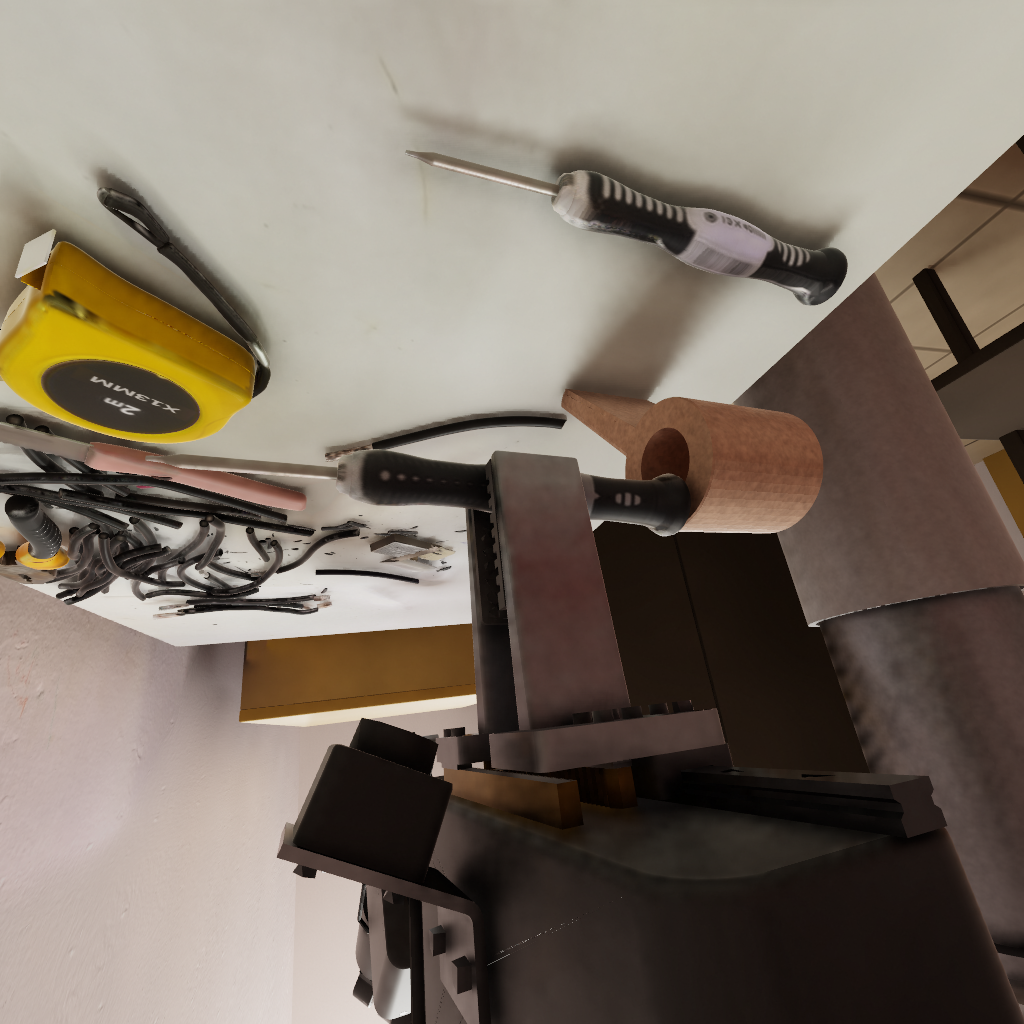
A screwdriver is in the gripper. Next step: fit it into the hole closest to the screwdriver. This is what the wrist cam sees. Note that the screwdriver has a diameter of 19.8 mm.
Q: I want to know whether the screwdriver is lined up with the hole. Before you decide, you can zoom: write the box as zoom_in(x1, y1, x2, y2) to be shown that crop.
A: zoom_in(540, 410, 790, 660)
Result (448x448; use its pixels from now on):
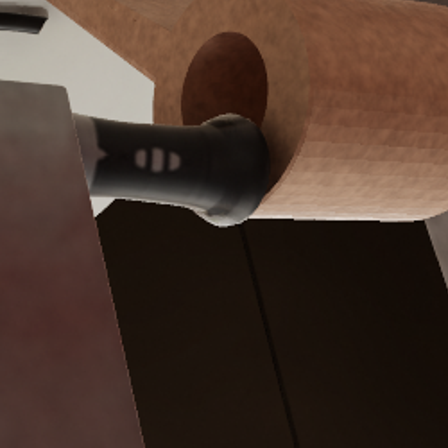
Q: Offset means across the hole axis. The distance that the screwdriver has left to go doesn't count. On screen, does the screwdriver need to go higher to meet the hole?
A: Yes
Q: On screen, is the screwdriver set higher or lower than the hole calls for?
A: lower
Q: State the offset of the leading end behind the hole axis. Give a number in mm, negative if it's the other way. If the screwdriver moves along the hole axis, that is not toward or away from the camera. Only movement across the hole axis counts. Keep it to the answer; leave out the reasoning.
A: -7
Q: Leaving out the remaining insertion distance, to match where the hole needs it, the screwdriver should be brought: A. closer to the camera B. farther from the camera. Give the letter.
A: B
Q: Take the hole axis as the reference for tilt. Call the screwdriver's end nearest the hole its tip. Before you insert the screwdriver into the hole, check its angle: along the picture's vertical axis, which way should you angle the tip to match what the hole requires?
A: Up
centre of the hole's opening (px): (221, 97)
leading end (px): (237, 171)
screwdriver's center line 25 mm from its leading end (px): (116, 159)
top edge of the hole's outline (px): (227, 31)
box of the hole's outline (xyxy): [181, 31, 267, 162]
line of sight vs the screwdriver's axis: 51°
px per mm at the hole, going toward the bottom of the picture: 5.5
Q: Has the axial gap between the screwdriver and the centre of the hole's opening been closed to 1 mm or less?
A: yes
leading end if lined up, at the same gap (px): (218, 97)
